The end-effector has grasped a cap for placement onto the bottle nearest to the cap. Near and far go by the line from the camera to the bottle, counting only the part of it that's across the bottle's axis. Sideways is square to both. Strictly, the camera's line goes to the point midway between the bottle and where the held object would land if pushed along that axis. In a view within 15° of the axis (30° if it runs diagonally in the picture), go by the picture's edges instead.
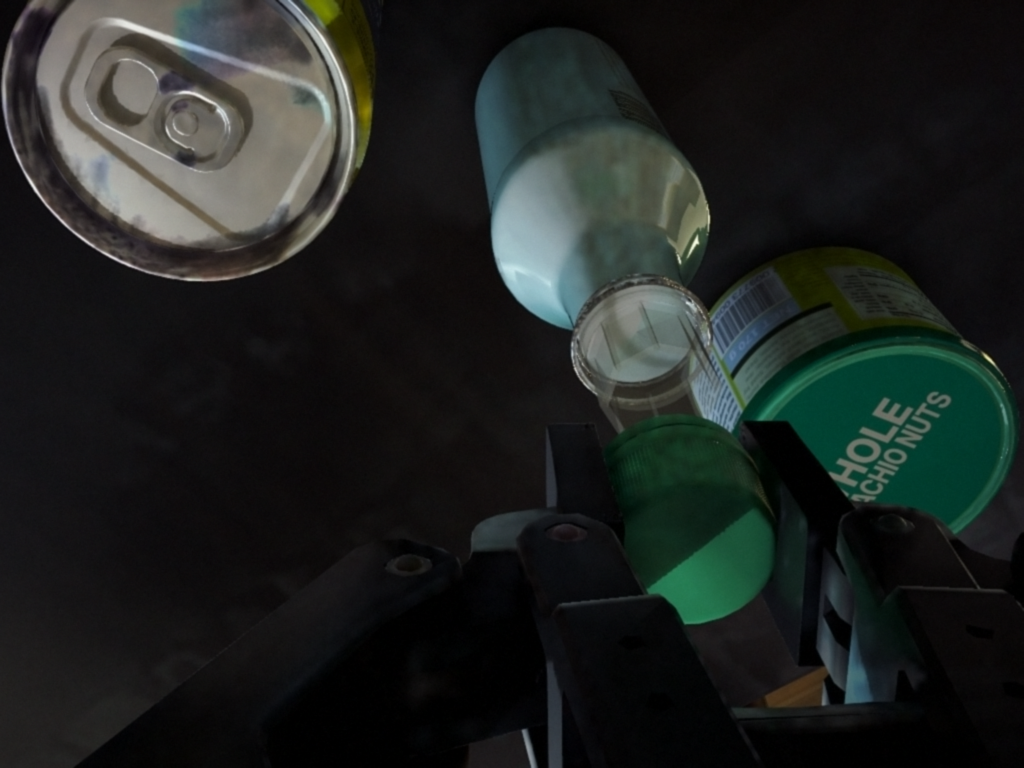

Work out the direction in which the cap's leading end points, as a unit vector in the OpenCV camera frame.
[-0.03, -0.45, 0.89]
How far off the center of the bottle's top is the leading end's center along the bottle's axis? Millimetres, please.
20.6 mm
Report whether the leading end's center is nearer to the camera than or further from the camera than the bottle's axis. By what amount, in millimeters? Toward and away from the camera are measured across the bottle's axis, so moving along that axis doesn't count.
Further, 1.9 mm
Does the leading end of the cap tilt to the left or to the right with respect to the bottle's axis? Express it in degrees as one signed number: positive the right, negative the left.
0.8
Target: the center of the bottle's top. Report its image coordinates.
(661, 396)
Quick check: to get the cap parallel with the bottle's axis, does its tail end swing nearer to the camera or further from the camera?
Further
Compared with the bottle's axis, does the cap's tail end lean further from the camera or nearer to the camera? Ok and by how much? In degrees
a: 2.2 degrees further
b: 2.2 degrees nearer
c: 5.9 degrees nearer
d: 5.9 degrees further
c
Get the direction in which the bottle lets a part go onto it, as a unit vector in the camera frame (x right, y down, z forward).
[-0.08, -0.53, 0.85]
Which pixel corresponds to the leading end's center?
(670, 484)
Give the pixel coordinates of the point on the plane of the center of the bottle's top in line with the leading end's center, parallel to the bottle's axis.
(645, 411)
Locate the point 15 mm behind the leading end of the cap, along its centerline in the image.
(687, 540)
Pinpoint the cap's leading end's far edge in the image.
(692, 546)
